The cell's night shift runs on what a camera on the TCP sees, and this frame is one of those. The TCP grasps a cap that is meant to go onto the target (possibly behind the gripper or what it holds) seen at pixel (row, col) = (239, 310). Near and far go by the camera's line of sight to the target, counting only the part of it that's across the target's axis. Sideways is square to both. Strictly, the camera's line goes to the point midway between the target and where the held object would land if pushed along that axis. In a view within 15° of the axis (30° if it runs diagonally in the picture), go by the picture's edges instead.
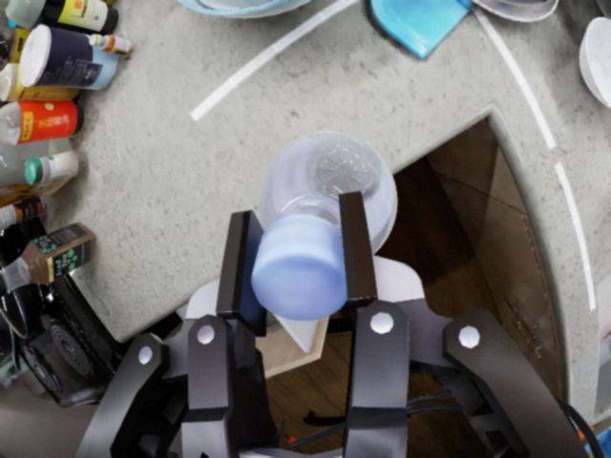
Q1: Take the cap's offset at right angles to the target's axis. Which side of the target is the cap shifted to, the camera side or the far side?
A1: The far side, 2.9 mm.
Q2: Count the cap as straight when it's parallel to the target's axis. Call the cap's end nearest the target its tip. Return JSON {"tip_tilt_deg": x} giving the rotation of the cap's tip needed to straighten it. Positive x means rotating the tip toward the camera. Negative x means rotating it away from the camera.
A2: {"tip_tilt_deg": -13}
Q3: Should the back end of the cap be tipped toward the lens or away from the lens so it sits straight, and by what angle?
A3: Toward the lens, 13°
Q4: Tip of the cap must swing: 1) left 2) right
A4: 2
